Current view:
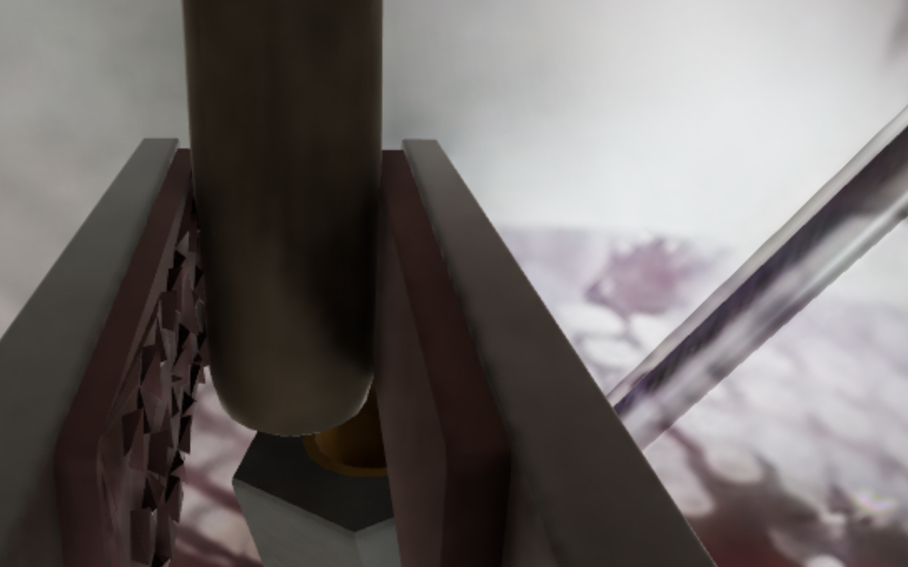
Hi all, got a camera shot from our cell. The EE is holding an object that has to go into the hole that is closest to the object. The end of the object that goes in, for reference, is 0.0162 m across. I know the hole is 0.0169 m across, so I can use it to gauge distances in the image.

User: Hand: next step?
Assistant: Tilt the object's rear end 14° left and 5° to the far side, pivoting on its leading end. Shift the object 0.009 m right and 0.001 m to the far side. Then guide it straight in.
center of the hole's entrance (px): (394, 416)
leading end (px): (293, 400)
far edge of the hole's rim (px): (379, 377)
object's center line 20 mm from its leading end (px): (288, 213)
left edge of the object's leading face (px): (218, 407)
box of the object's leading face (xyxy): [217, 360, 367, 445]
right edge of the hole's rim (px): (474, 391)
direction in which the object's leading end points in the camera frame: [0.00, 0.86, 0.50]
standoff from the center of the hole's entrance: 0.006 m
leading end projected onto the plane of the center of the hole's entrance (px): (309, 447)
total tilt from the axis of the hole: 15°
